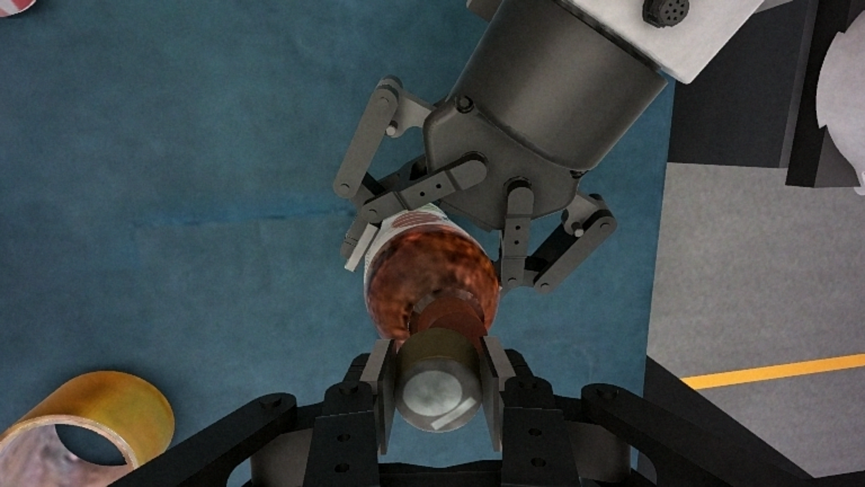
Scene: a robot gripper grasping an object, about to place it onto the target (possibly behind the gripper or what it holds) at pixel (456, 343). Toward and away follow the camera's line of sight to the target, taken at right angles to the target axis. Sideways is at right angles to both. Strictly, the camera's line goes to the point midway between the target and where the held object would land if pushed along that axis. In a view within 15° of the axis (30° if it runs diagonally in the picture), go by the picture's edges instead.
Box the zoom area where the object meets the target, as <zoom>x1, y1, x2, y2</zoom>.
<zoom>320, 250, 520, 450</zoom>
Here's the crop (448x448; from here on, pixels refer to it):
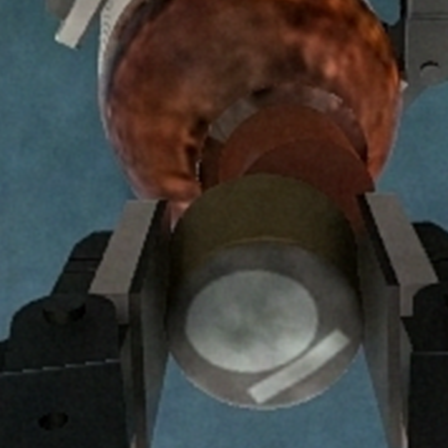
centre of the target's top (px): (304, 209)
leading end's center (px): (262, 257)
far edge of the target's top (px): (328, 271)
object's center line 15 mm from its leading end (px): (264, 317)
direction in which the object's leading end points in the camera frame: [-0.01, -0.31, 0.95]
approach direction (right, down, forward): [-0.16, -0.22, 0.96]
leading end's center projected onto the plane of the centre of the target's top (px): (258, 245)
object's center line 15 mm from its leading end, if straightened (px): (280, 309)
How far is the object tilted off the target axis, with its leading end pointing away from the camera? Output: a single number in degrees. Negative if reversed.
-2
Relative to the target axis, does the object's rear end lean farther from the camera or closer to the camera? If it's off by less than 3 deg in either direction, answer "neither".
neither
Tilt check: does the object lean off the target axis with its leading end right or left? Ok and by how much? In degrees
right, 10 deg
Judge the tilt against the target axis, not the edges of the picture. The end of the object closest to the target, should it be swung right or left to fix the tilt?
It should be swung left.
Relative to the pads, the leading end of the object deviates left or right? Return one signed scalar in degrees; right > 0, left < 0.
0
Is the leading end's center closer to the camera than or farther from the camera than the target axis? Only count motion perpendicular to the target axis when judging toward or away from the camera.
farther
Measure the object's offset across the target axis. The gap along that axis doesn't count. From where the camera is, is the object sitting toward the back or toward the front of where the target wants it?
back
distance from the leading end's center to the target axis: 9.7 mm
